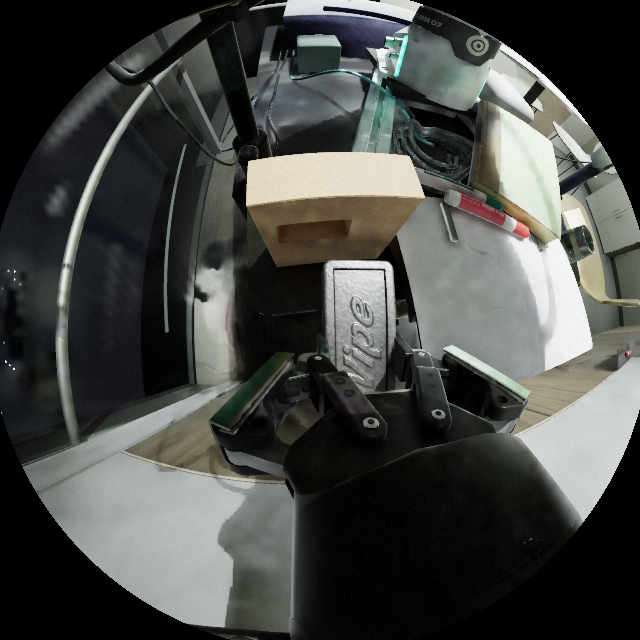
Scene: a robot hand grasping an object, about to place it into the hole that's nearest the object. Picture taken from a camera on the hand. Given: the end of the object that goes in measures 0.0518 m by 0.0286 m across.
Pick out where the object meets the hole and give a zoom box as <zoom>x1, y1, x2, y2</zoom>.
<zoom>240, 200, 460, 420</zoom>
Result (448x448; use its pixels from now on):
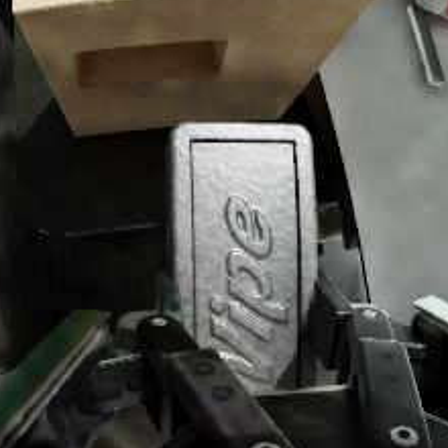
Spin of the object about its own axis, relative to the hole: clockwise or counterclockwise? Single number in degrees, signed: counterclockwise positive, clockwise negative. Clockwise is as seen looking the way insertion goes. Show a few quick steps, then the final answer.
Across its leading end, its midline runs from [173, 129] to [293, 130]
Matched to the hole, that would run from [173, 129] to [293, 131]
So it's rolled about 1° counterclockwise
Answer: 1
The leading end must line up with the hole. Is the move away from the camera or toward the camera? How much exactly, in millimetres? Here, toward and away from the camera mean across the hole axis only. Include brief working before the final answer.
Leading end at [234, 129], hole at [149, 64]
Gap along the axis ≈ 21.3 mm
Pushed straight in, it lands at [226, 77]
Its miss has a component of 23.2 px away from the camera
Scale that way ≈ 1.13 px/mm
Offset = 23.2 / 1.13 = 20.5 mm
Answer: 20.5 mm toward
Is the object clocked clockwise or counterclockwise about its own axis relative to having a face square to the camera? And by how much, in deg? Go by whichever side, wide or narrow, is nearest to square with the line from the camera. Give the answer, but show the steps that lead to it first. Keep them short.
Across its leading end, its midline runs from [173, 129] to [293, 130]
Square to the camera, that would run from [174, 132] to [295, 127]
So it's rolled about 10° clockwise
Answer: 10° clockwise
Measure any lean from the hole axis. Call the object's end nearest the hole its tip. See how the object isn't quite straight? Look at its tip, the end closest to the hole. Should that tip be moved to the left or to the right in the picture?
Left
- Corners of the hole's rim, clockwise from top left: [67, 53], [230, 39], [218, 76], [80, 89]
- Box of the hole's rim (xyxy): [67, 39, 230, 89]
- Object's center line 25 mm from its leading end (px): [237, 195]
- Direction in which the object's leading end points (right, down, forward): [-0.02, -1.00, 0.04]
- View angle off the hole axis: 64°
